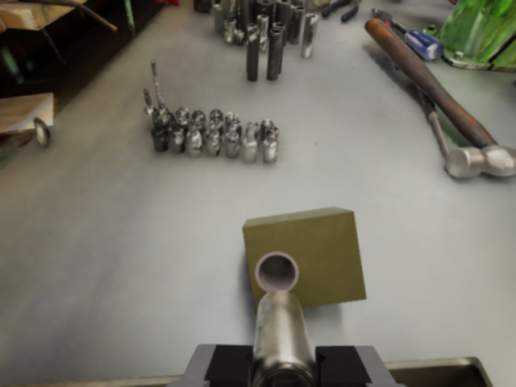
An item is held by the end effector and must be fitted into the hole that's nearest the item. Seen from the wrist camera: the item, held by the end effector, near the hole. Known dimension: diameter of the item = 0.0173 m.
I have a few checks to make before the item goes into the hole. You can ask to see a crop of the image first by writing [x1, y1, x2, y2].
[150, 157, 380, 387]
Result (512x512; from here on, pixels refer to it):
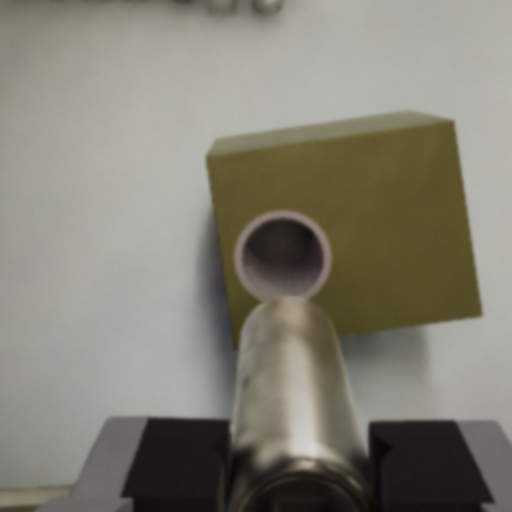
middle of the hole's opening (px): (282, 258)
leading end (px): (288, 340)
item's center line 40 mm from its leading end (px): (298, 482)
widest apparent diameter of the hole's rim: 82 px
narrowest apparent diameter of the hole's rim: 80 px
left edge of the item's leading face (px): (240, 346)
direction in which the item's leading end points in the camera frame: [0.04, -0.04, 1.00]
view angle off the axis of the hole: 16 degrees
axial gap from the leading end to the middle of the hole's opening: 37.4 mm
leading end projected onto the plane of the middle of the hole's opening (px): (279, 277)
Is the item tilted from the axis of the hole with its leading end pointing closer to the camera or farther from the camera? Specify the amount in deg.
closer, 1 degree
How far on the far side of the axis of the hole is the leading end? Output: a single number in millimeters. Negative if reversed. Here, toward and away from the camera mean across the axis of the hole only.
4.4
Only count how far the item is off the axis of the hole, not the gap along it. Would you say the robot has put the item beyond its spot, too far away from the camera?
Yes
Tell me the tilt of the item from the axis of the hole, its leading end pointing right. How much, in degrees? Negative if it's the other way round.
1
